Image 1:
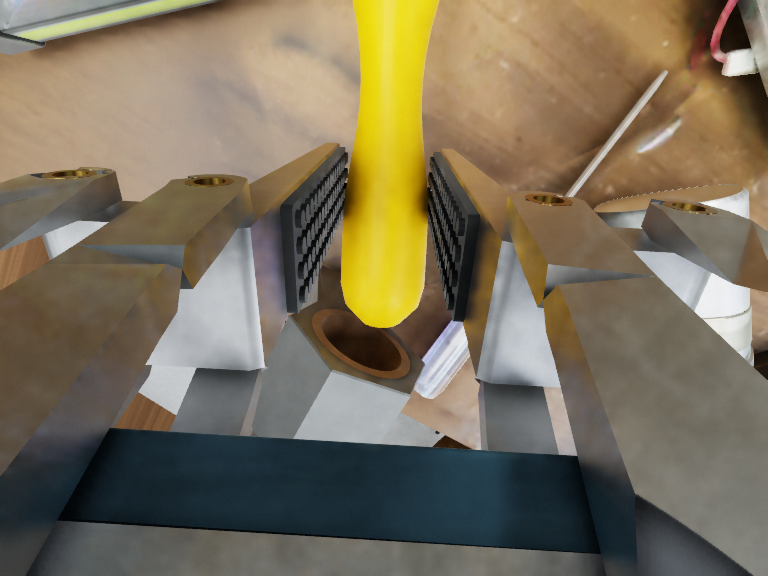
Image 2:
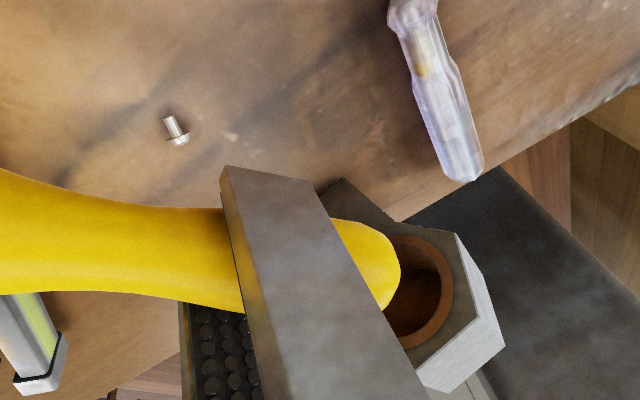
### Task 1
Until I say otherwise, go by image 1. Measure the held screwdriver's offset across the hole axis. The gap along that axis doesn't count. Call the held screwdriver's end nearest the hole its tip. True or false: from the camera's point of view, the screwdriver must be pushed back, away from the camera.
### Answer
False
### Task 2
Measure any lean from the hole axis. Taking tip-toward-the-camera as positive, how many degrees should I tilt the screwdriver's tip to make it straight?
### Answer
6.5 degrees
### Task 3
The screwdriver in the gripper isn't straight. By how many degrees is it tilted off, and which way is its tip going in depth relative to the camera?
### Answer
6.5°, tip away from the camera
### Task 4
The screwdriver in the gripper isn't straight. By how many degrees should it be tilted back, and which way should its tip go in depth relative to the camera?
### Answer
6.5°, tip toward the camera
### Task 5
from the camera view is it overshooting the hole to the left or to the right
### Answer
to the right
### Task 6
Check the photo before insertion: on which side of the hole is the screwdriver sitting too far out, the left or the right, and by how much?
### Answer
The right, 1.8 mm
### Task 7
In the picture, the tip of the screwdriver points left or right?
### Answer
right
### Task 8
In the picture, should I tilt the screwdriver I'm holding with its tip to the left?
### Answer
Yes
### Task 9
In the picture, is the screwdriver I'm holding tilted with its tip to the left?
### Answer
No
